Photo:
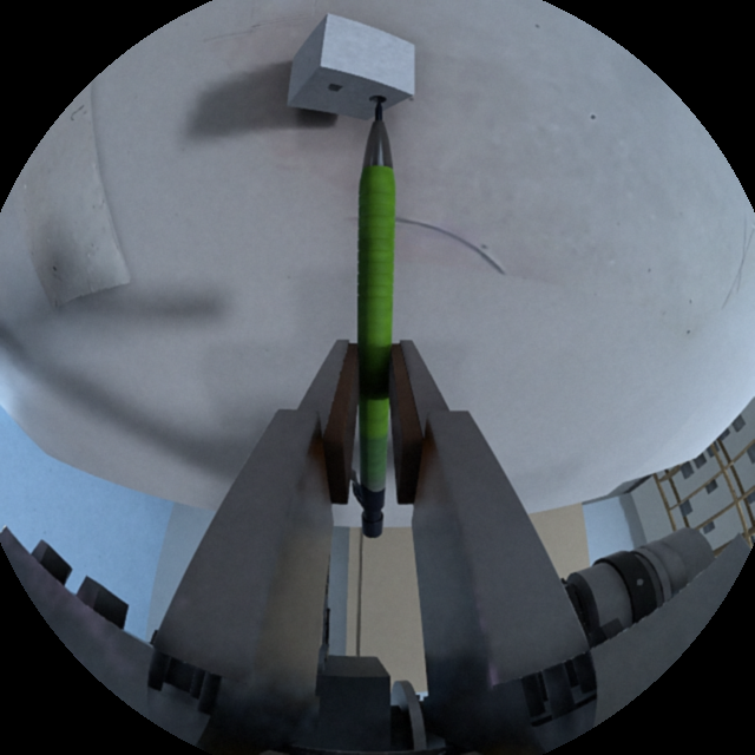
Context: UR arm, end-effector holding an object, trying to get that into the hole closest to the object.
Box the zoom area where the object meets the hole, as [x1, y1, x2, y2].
[300, 70, 420, 190]
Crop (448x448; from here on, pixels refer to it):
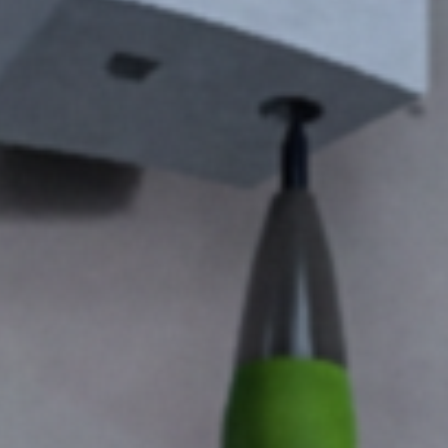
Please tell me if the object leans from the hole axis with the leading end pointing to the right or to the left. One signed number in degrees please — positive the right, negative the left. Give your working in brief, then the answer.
Leading end at (296, 114)
20 mm back along its center line: (289, 337)
If it were straight, that would be at (287, 339)
The difference has a component of 1.9 px to the right
At about 14.28 px/mm, that's 1.9 / 14.28 = 0.1 mm
Its tail end leans asin(0.1 / 20) = 0° that way
So: 0
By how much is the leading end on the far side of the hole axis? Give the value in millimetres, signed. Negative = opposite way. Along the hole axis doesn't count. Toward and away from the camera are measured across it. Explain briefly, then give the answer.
Leading end at (296, 114), hole at (291, 110)
Gap along the axis ≈ 2.8 mm
Pushed straight in, it lands at (297, 87)
Its miss has a component of 23.4 px nearer to the camera
Scale that way ≈ 5.87 px/mm
Offset = 23.4 / 5.87 = 4.0 mm
So: -4.0
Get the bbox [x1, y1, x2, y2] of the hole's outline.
[258, 96, 324, 124]
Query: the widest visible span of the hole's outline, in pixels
66 px
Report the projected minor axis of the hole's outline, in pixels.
29 px
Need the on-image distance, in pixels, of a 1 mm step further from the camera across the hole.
5.7
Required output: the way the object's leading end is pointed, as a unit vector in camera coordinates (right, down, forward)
[0.02, -0.91, -0.41]
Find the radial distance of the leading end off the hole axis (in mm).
4.0 mm
